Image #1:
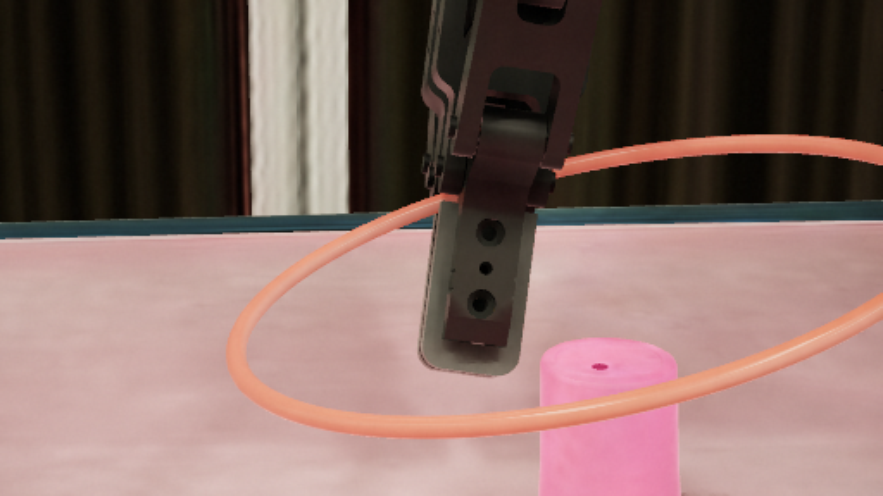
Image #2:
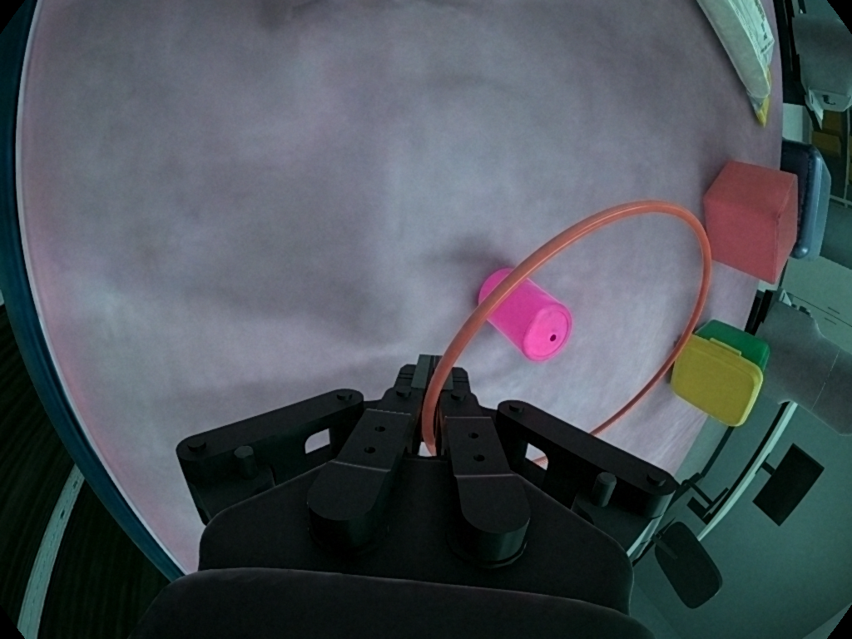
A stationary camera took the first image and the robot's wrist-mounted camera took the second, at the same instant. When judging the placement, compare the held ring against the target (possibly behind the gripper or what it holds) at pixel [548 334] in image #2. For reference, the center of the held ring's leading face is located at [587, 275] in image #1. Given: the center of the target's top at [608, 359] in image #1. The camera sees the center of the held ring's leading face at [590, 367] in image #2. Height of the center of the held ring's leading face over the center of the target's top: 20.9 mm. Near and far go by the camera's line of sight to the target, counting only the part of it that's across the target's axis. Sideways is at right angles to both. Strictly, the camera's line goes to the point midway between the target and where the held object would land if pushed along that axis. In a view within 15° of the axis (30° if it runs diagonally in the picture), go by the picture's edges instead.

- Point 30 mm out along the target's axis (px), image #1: [613, 218]
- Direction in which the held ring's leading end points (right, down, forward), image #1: [0.23, 0.93, 0.30]
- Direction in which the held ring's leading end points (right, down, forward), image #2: [-0.31, -0.60, 0.74]
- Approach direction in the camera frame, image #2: [-0.33, -0.40, 0.86]
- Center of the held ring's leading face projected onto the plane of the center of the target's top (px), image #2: [560, 344]
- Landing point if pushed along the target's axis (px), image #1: [584, 375]

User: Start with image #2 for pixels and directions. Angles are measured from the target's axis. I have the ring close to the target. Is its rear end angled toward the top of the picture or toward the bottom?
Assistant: Bottom

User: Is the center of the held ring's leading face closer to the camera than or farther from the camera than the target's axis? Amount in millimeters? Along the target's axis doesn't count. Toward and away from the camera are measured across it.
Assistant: 10.5 mm farther

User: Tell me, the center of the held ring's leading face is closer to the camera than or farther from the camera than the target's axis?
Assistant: Farther

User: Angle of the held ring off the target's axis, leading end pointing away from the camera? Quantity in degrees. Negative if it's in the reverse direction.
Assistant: -7.3

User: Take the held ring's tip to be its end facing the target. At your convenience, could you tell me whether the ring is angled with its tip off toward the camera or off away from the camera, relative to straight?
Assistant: Toward

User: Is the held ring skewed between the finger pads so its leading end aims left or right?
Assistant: Left

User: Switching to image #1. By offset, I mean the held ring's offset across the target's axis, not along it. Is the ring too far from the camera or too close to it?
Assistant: Too close to the camera, by 9.4 mm.

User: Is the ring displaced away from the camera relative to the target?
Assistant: No

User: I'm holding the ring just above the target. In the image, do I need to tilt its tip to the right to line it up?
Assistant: No
